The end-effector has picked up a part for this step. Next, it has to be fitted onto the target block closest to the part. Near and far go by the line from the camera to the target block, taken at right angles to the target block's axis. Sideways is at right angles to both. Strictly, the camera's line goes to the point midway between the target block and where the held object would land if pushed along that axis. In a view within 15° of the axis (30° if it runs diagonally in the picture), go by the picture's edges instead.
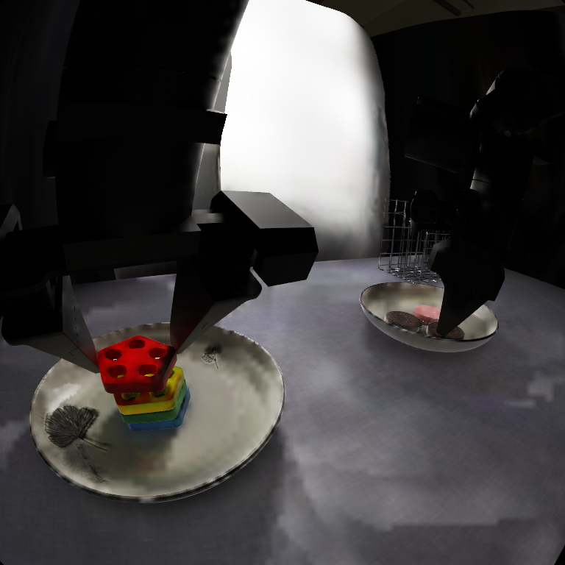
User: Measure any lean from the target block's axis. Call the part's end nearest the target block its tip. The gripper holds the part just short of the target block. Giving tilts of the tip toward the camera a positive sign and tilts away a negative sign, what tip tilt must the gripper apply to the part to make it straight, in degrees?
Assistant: +3.7°
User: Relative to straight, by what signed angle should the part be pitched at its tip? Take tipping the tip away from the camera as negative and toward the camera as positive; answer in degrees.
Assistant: +3.7°
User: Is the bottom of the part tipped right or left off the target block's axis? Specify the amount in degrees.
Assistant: 2.2° left
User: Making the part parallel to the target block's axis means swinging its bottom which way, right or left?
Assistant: right
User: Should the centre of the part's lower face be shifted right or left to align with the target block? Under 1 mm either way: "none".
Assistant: right
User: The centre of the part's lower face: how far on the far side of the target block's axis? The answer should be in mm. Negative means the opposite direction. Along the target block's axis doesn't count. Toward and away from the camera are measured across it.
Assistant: -2
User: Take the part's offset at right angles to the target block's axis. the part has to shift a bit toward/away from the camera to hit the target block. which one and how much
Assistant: away, 2 mm
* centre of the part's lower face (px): (136, 368)
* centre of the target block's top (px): (144, 380)
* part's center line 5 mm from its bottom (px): (135, 362)
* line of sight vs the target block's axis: 54.4°
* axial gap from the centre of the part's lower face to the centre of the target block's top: 12 mm
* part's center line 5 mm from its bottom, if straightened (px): (135, 362)
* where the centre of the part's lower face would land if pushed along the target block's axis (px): (141, 383)
